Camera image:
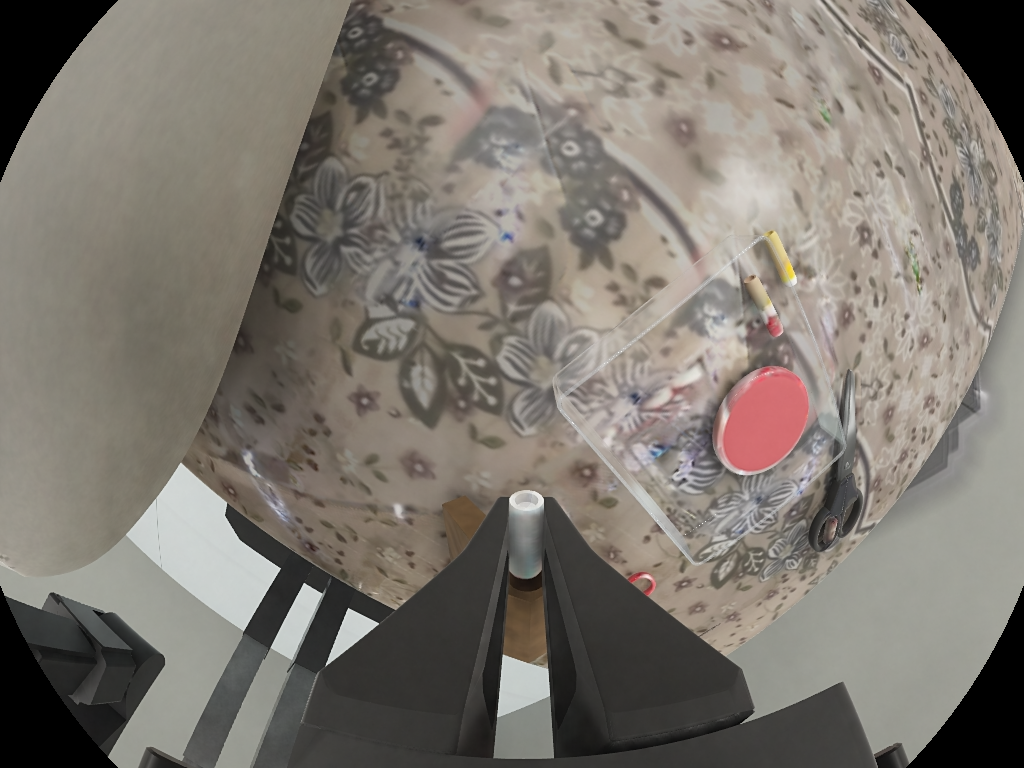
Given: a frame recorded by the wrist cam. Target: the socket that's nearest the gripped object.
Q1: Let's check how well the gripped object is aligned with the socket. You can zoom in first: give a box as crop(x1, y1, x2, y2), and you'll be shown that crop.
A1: crop(410, 460, 560, 610)
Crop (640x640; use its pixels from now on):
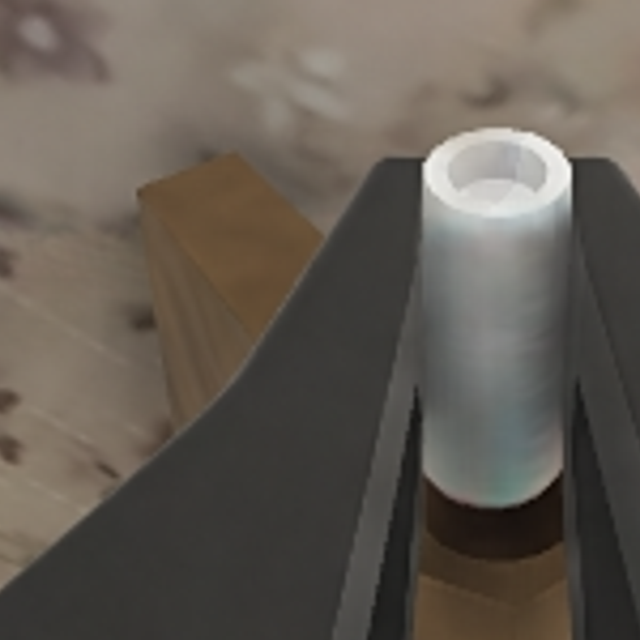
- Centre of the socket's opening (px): [499, 497]
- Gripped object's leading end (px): [491, 463]
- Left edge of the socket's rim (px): [414, 496]
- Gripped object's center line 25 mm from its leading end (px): [496, 209]
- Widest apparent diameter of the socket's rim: 168 px
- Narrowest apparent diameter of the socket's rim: 123 px
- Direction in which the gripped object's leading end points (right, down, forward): [0.01, 0.94, 0.35]
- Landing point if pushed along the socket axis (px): [490, 477]
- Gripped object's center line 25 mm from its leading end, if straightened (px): [494, 211]
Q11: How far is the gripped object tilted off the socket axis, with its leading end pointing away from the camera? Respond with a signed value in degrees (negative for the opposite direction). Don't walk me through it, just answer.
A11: 0
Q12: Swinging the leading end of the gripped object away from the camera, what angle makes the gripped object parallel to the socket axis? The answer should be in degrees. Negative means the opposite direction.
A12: 0
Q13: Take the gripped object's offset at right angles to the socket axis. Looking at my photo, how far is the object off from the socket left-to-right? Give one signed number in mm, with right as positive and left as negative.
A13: -0.7 mm
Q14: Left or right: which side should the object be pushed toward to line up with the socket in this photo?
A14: right
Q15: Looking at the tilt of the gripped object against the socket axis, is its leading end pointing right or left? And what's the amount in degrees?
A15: 0°
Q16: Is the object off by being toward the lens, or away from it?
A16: Away from the lens, 2.0 mm.
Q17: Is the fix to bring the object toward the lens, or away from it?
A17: Toward the lens, 2.0 mm.
